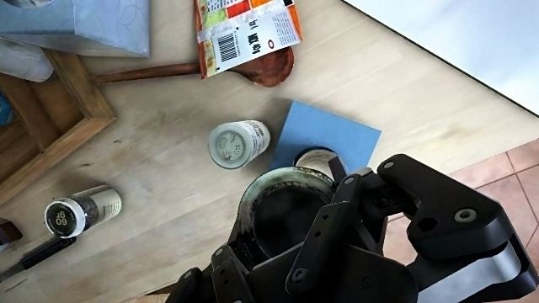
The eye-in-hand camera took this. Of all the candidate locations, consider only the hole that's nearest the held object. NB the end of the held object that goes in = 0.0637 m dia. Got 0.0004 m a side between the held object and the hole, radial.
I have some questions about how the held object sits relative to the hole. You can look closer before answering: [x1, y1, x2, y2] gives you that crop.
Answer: [200, 93, 410, 303]
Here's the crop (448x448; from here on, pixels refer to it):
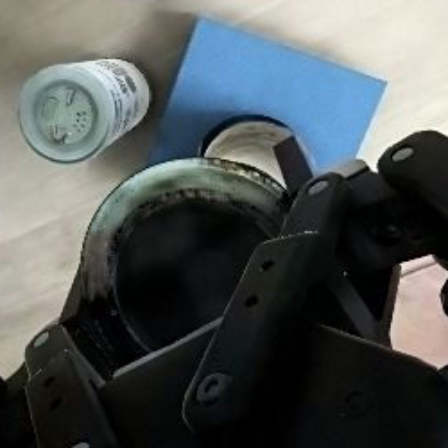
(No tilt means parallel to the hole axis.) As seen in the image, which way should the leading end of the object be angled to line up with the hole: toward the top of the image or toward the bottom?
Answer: top
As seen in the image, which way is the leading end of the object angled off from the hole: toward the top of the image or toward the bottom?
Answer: bottom
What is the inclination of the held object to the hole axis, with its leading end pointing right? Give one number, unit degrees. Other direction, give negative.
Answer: 4
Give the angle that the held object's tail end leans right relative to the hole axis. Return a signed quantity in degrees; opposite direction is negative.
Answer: -4
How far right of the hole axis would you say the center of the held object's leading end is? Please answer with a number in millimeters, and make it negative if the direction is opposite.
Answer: 3.4
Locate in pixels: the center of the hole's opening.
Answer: (251, 169)
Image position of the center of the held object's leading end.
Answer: (257, 176)
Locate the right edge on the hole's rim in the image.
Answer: (309, 171)
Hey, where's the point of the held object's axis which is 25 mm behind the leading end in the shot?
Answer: (254, 183)
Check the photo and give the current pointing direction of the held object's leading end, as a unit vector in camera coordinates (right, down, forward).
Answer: [0.24, -0.06, 0.97]
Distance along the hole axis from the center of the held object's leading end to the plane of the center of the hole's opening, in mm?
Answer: Unclear when looking along the axis: probably 0 to 30 mm. A side view would settle it.
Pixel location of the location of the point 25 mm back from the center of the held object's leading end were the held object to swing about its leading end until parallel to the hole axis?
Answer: (257, 186)
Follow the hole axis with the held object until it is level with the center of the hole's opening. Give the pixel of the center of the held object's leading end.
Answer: (257, 172)
